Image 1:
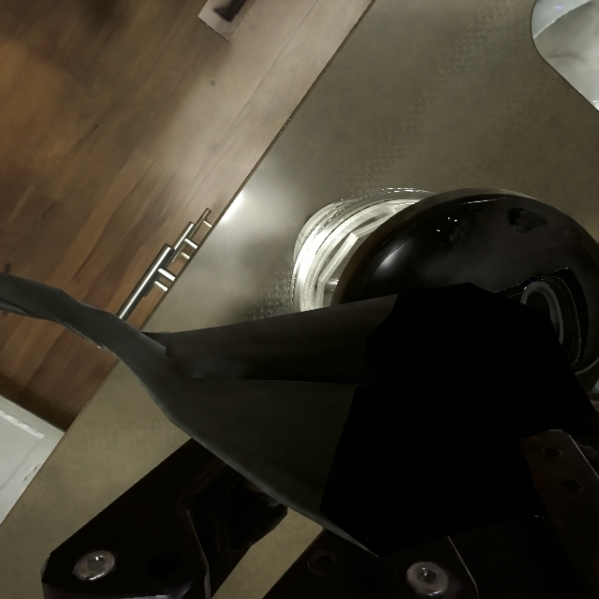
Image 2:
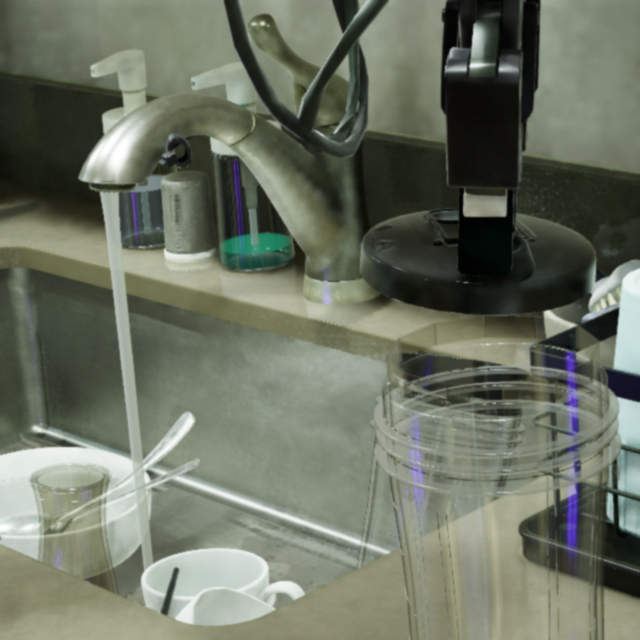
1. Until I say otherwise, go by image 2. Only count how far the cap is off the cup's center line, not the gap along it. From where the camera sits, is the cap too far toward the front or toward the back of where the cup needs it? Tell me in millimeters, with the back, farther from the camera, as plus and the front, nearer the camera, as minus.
+5.3 mm
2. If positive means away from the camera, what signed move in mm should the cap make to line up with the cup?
-5.3 mm
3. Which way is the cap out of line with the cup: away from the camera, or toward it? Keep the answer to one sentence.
It is out of line away from the camera.
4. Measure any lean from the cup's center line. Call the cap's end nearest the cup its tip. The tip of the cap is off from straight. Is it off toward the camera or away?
away
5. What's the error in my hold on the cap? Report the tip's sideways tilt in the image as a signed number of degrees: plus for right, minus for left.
-6°
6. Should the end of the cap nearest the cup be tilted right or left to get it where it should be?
right
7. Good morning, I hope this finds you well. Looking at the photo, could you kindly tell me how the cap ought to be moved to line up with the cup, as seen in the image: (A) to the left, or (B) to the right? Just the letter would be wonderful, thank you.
B
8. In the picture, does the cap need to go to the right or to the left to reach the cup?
It needs to go to the right.
